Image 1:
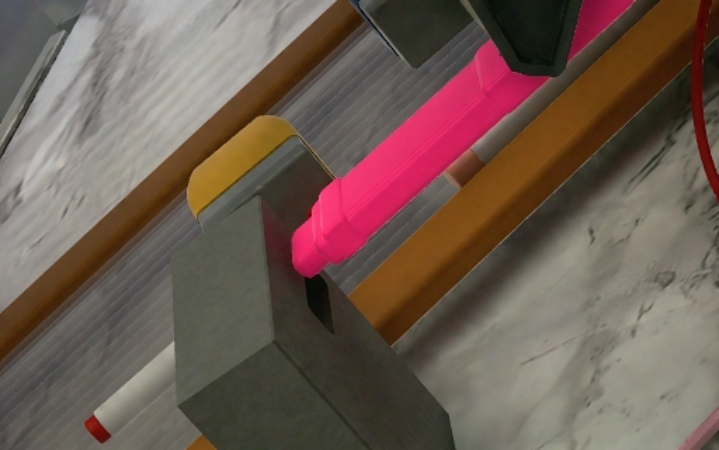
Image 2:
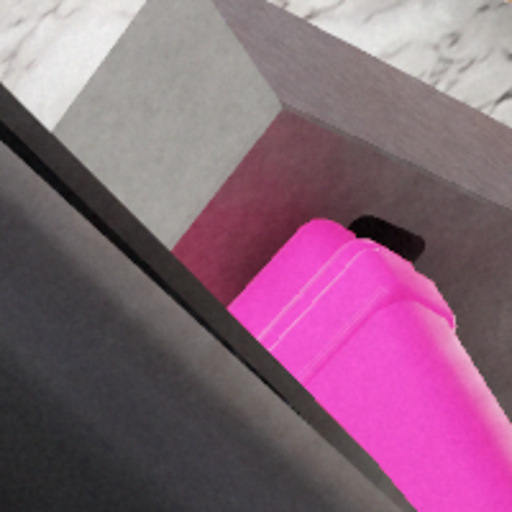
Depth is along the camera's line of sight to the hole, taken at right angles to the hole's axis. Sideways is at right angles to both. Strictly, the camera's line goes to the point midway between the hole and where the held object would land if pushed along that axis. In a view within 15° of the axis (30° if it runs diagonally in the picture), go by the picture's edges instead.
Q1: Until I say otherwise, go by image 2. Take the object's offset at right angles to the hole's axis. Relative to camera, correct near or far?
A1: Far
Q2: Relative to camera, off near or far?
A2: Near
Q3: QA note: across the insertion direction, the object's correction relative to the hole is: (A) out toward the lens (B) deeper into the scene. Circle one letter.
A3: B
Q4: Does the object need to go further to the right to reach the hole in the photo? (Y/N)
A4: Y
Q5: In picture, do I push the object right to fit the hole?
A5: Yes
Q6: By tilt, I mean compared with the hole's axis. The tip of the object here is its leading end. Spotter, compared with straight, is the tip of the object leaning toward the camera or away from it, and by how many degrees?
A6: Away from the camera, 7°
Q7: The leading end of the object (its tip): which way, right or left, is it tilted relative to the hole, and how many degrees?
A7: Right, 3°
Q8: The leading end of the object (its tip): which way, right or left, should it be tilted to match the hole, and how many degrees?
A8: Left, 3°
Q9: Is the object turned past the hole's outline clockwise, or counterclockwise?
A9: clockwise
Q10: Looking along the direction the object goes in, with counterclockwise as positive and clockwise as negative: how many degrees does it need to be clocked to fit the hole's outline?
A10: 4°
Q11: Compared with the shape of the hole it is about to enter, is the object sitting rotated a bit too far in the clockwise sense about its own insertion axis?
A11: Yes
